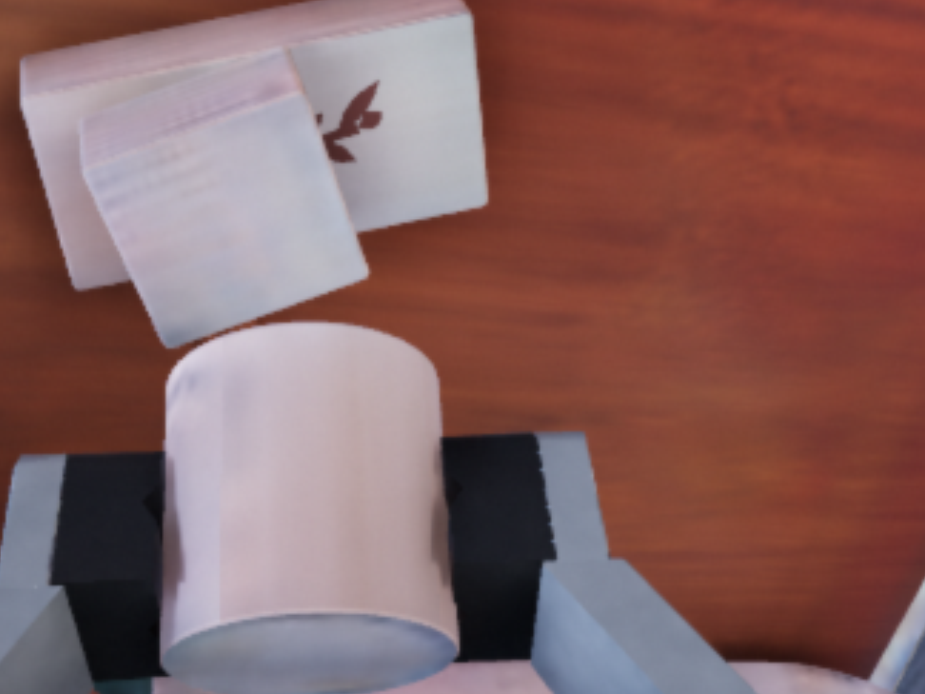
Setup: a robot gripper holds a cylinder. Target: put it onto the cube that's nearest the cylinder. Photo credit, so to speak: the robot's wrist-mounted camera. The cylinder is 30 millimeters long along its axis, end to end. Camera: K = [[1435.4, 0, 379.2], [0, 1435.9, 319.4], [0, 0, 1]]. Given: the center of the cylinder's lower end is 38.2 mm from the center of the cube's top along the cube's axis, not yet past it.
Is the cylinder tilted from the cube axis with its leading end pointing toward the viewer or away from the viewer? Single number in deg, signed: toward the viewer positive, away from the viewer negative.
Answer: 25

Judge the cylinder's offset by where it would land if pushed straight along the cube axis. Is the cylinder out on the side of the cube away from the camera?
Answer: No

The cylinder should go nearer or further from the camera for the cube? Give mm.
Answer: Further, 1.0 mm.

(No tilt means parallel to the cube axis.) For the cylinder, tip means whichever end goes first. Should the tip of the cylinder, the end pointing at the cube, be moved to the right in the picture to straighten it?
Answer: No

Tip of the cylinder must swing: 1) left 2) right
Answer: 1
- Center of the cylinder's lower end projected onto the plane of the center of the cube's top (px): (256, 214)
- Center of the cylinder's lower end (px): (303, 387)
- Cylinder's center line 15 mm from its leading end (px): (306, 518)
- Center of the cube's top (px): (232, 227)
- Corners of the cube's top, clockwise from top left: (78, 170), (306, 88), (373, 279), (165, 353)
